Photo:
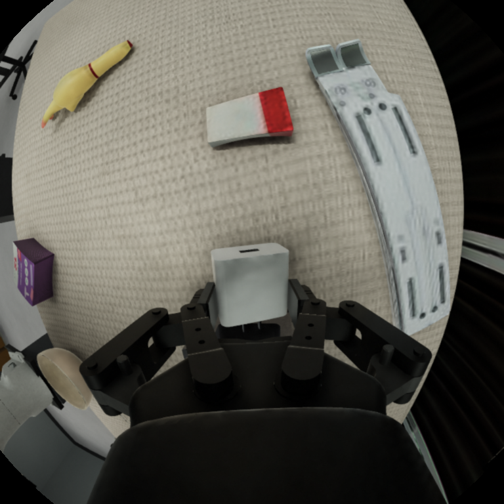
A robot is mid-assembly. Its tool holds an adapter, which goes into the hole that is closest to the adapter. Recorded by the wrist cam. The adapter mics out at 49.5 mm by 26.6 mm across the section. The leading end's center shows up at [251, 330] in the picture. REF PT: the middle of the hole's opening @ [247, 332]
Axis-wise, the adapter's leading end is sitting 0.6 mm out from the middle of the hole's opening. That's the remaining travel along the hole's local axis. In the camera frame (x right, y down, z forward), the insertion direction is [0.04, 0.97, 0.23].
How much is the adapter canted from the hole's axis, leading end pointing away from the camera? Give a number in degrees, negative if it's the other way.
4
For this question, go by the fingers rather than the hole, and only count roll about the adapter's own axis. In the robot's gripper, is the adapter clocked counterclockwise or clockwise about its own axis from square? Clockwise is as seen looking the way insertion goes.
Counterclockwise
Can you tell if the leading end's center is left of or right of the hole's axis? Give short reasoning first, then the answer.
Leading end at [251, 330], hole at [247, 332]
Gap along the axis ≈ 0.6 mm
Pushed straight in, it lands at [252, 330]
Its miss has a component of 4.7 px right
Scale that way ≈ 1.28 px/mm
Offset = 4.7 / 1.28 = 3.7 mm
=> Right
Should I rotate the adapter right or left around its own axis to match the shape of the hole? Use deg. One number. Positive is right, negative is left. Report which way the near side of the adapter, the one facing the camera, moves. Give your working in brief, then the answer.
Across its leading end, its midline runs from [243, 331] to [260, 328]
Matched to the hole, that would run from [243, 329] to [261, 330]
So it's rolled about 22° right
=> -22
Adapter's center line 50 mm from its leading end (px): [249, 271]
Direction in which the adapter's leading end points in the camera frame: [0.03, 0.96, 0.29]
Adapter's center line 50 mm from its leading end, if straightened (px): [248, 269]
